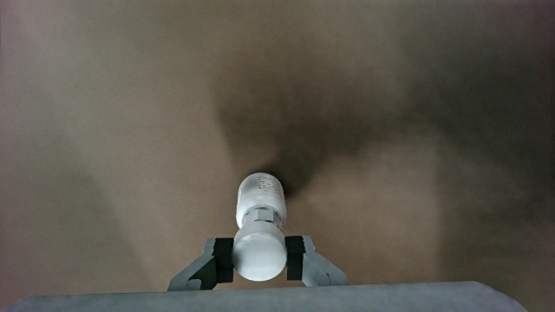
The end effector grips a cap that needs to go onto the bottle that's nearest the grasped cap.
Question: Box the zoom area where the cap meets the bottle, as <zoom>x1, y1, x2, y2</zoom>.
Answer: <zoom>220, 210, 320, 310</zoom>
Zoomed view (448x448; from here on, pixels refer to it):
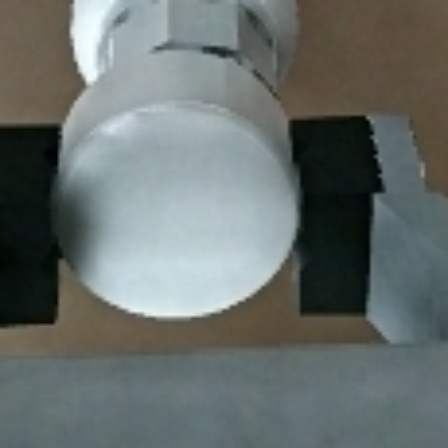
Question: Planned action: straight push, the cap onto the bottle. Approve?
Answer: Not yet. Swing the cap's tail end 7° to the far side, pivoting on its leading end. Move the cap 2 mm right and 2 mm to the far side. Then push it straight on.
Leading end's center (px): (176,152)
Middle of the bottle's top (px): (188,114)
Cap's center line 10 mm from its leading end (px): (176,197)
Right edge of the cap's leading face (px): (292,148)
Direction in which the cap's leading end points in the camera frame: [-0.05, -0.29, 0.96]
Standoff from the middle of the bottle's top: 10 mm
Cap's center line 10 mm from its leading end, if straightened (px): (177,205)
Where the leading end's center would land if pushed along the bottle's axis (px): (175,102)
